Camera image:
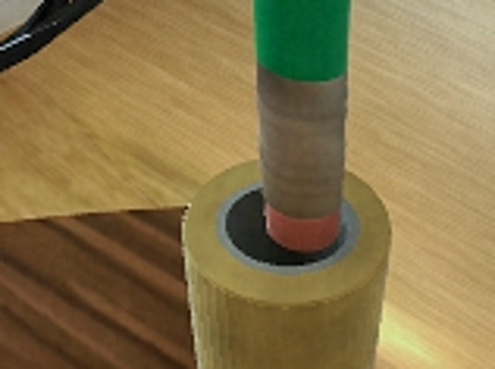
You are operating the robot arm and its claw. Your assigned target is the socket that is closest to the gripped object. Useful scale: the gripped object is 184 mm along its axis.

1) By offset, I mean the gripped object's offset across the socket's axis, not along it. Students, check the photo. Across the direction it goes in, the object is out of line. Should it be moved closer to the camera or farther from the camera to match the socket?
Farther

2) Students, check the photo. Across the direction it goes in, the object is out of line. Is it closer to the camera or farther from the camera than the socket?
Closer

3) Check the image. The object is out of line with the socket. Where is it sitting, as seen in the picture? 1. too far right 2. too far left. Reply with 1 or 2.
1

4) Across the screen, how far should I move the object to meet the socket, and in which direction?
2.0 mm to the left
